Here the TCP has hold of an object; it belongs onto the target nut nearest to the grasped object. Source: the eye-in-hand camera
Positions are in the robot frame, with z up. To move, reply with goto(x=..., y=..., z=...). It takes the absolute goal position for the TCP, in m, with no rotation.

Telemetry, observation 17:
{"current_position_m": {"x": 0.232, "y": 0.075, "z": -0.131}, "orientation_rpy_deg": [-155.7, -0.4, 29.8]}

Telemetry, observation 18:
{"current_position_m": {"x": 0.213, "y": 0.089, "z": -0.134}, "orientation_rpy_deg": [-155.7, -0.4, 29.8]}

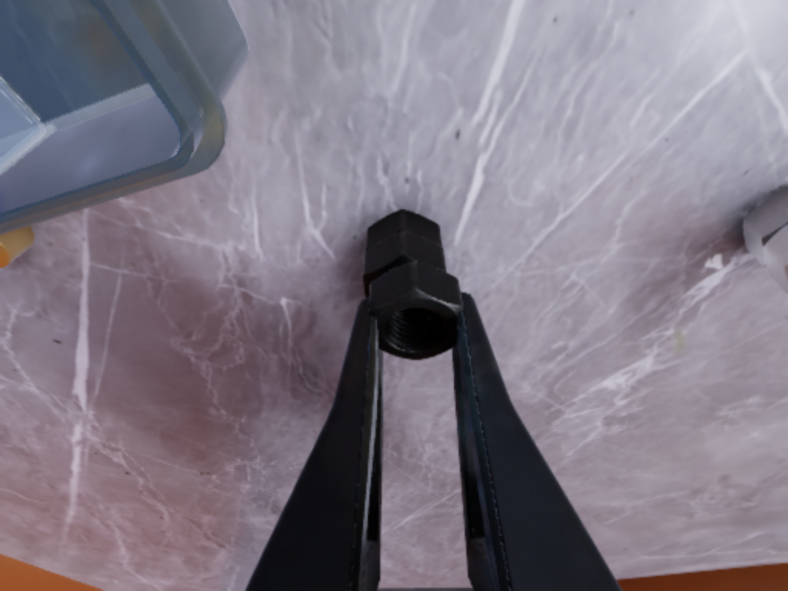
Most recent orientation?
[-155.7, -0.4, 29.8]
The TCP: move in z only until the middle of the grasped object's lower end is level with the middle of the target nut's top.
goto(x=0.213, y=0.089, z=-0.138)
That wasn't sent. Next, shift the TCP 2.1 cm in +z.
goto(x=0.213, y=0.089, z=-0.113)
